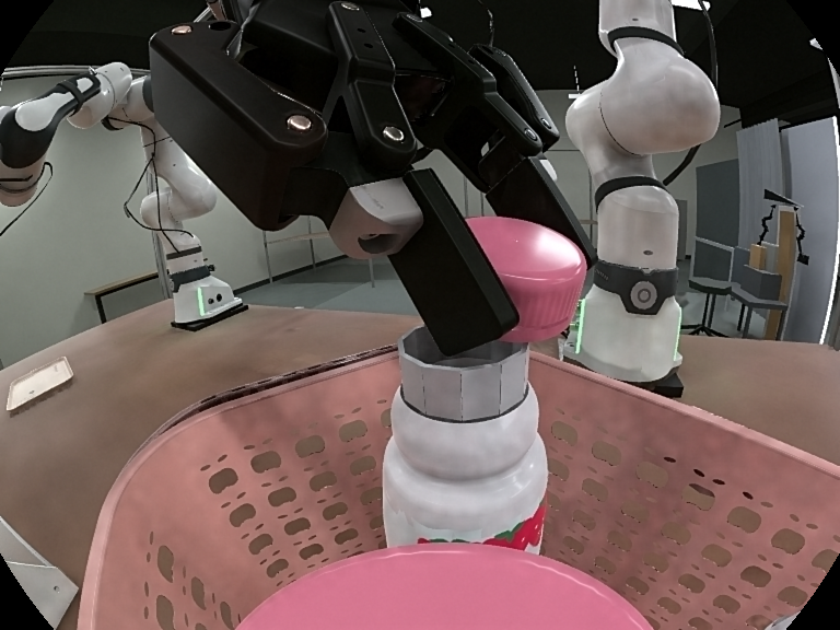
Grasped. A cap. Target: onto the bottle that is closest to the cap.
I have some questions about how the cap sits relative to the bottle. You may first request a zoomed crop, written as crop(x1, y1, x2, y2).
crop(340, 180, 650, 490)
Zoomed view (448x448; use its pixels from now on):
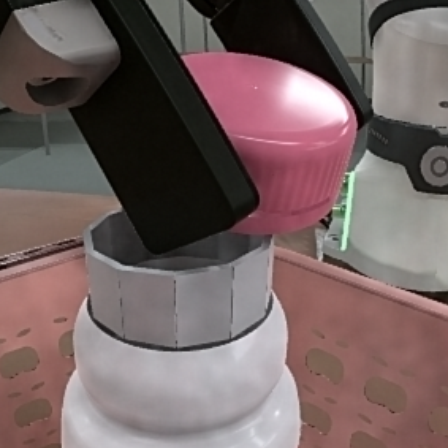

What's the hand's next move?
Tilt the cap's top 8.1 degrees to the left and 17.4 degrees away from the viewer, pivoting on its leading end. Shift the cap 11.1 mm to the left and 10.8 mm toward the viewer. Then push it straight on.

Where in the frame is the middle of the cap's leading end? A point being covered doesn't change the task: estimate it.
(237, 165)

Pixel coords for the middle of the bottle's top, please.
(178, 228)

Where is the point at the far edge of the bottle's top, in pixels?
(183, 197)

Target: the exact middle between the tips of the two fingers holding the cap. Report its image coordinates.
(285, 185)

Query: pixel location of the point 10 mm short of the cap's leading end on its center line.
(245, 119)

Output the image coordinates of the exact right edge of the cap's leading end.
(335, 176)

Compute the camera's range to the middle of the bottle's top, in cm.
8.6 cm

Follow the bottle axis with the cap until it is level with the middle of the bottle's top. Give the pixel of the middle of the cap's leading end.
(237, 207)
